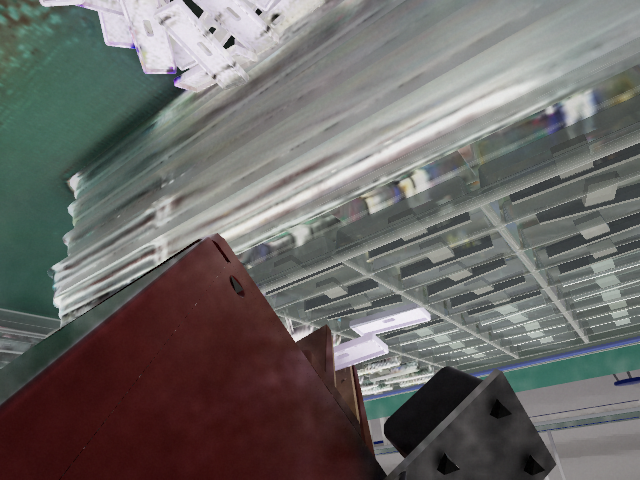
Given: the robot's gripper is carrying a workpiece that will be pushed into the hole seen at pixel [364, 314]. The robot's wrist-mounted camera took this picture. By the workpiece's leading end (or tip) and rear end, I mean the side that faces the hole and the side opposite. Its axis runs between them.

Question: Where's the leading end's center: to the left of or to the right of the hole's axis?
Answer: left
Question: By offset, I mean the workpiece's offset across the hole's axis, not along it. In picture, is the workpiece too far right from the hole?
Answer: No
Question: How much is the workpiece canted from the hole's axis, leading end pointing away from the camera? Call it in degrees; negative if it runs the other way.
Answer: +17
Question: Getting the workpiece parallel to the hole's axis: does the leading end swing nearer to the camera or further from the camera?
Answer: nearer
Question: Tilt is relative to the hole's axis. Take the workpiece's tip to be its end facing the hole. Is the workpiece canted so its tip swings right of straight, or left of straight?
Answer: Right
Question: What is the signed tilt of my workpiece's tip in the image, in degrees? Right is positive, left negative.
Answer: 6°
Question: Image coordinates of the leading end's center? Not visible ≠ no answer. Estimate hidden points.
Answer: (341, 352)
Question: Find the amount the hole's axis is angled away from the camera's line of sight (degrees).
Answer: 72
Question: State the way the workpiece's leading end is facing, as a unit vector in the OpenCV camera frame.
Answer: [0.03, -0.71, 0.71]
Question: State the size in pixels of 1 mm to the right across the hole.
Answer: 2.4
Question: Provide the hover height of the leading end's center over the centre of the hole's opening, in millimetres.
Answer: 14.4
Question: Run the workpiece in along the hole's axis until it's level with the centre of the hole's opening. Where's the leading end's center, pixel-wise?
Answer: (337, 318)
